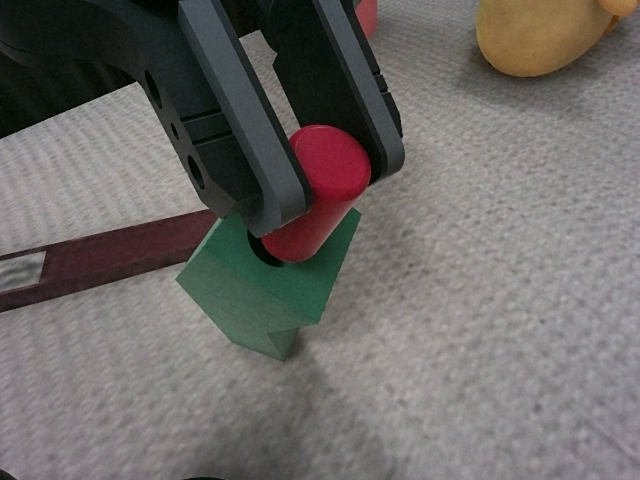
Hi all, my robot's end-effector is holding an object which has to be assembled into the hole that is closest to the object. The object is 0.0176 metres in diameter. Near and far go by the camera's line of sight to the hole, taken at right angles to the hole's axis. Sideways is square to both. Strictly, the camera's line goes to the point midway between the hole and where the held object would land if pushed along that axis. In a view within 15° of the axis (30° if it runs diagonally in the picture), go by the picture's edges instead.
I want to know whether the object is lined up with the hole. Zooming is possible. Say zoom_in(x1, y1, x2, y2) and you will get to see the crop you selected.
zoom_in(210, 100, 430, 320)
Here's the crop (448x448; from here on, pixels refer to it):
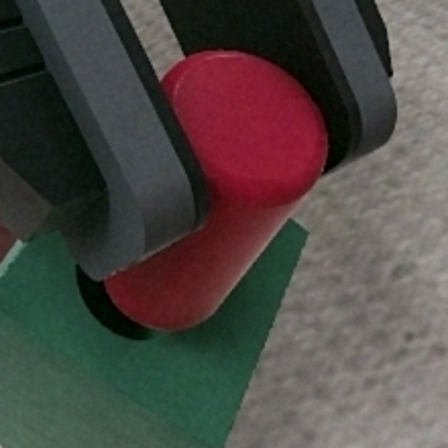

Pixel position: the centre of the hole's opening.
x=137, y=277

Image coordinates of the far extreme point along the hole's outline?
x=181, y=248

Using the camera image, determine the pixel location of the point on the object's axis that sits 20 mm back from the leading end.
x=203, y=198

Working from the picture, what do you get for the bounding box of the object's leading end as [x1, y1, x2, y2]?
[99, 219, 223, 333]

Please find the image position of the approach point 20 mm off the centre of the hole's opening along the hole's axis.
x=209, y=226

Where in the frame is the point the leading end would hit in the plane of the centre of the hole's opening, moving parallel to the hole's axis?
x=146, y=285

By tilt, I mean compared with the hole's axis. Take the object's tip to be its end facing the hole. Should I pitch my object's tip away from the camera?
No.

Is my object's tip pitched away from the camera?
Yes.

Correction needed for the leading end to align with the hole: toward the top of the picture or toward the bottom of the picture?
Up

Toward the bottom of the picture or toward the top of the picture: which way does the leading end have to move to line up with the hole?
Up

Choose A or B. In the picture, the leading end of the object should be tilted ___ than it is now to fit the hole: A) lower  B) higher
B

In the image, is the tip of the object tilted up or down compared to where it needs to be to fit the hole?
down
